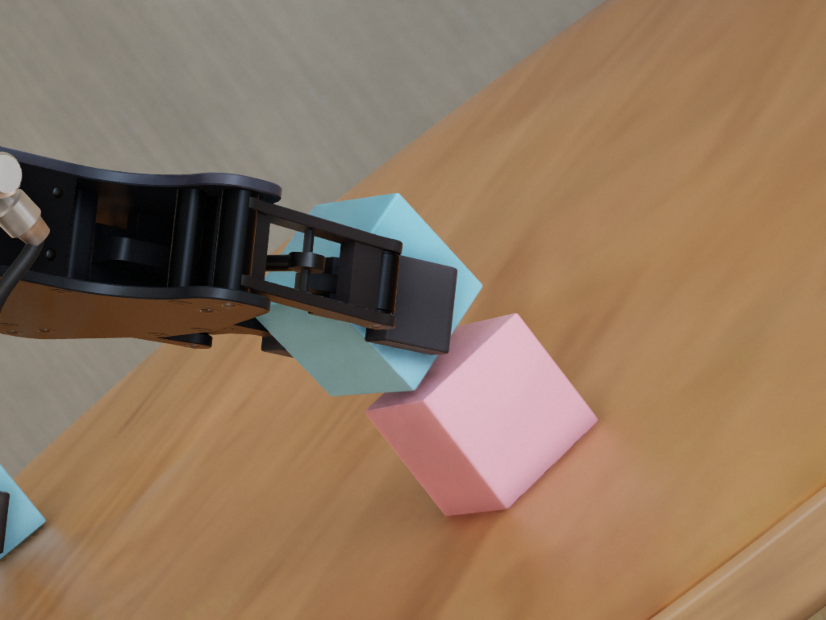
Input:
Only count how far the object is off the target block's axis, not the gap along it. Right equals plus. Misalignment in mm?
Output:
-2.8 mm

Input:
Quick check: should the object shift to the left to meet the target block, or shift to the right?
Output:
It should shift to the right.

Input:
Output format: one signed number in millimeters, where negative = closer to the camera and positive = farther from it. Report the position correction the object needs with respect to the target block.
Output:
-6.4

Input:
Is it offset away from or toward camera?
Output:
Away

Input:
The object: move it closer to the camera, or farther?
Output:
Closer

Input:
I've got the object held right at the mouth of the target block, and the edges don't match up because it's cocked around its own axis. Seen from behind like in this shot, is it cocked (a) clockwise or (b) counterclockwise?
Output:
b

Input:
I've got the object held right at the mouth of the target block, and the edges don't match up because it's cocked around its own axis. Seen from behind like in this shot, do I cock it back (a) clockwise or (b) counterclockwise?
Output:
a

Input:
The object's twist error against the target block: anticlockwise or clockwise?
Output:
The twist error is anticlockwise.

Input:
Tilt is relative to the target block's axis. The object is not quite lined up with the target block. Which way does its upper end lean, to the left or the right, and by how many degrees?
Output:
To the left, 5°

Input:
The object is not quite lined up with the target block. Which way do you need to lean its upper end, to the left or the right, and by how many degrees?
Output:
To the right, 5°

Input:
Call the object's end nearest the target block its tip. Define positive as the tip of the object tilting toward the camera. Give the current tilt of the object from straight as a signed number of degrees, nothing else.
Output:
-14

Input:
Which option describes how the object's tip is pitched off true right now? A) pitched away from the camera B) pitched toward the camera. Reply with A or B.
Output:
A
